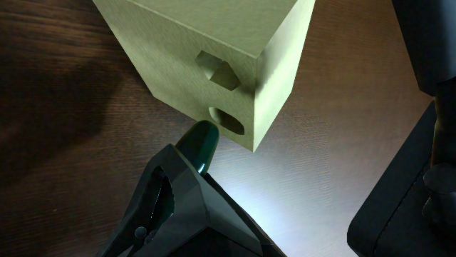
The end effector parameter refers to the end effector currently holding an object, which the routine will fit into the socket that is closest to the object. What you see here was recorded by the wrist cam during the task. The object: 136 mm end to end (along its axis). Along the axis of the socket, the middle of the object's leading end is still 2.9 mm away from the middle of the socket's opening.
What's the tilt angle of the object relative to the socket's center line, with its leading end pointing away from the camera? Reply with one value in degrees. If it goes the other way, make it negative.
4.6
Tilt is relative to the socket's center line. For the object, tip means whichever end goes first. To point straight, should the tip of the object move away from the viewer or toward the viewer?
toward
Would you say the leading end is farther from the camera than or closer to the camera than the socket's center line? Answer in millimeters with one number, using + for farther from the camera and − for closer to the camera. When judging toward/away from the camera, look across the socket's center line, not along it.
8
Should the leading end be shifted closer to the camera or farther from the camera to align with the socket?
closer
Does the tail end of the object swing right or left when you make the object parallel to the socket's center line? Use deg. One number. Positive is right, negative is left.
-5.2
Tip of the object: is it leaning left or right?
Left.
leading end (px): (211, 123)
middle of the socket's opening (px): (226, 121)
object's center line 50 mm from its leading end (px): (160, 212)
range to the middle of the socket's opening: 13.7 cm
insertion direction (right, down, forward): [0.53, -0.79, 0.30]
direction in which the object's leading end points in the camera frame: [0.44, -0.82, 0.37]
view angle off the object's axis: 69.0°
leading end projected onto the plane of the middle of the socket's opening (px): (214, 118)
